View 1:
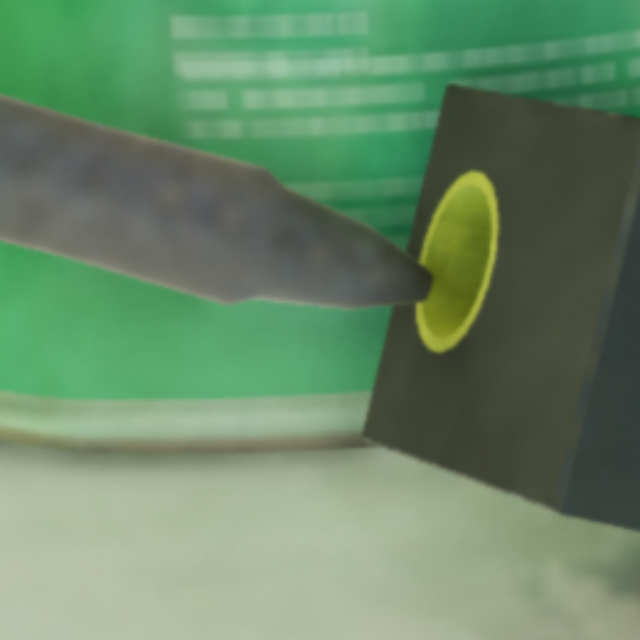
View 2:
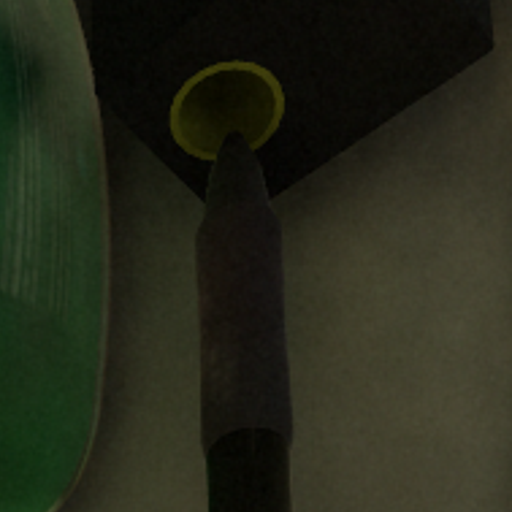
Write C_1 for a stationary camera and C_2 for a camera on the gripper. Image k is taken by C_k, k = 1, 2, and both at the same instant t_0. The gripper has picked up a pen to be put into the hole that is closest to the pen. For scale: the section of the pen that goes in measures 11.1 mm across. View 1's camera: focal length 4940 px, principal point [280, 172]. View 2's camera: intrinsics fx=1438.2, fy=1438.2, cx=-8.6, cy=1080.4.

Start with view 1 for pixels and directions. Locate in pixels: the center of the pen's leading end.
[425, 286]

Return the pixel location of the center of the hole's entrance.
[456, 261]

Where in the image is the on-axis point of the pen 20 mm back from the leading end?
[195, 222]

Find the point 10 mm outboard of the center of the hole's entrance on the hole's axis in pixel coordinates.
[341, 234]

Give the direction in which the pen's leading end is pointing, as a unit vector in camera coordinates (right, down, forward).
[0.90, 0.25, 0.37]

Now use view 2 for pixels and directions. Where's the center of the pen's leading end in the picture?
[233, 139]

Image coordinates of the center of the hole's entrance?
[226, 112]

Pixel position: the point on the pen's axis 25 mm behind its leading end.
[240, 299]

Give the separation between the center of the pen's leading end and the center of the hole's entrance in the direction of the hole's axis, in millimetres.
2

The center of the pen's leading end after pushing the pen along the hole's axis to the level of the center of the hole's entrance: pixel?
[232, 128]

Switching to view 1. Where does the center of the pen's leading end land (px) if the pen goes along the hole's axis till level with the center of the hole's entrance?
[445, 290]

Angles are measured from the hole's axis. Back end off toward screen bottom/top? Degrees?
Toward screen top, 2.0°

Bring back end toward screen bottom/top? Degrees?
Toward screen bottom, 2.0°

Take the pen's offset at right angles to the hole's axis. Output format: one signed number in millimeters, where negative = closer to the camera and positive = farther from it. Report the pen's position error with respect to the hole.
1

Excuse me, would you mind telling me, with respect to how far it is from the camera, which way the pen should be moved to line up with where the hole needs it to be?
Nearer the camera

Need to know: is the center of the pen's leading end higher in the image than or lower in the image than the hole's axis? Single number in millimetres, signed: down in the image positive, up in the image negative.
2

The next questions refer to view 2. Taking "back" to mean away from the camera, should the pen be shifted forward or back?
forward

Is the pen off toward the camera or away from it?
away
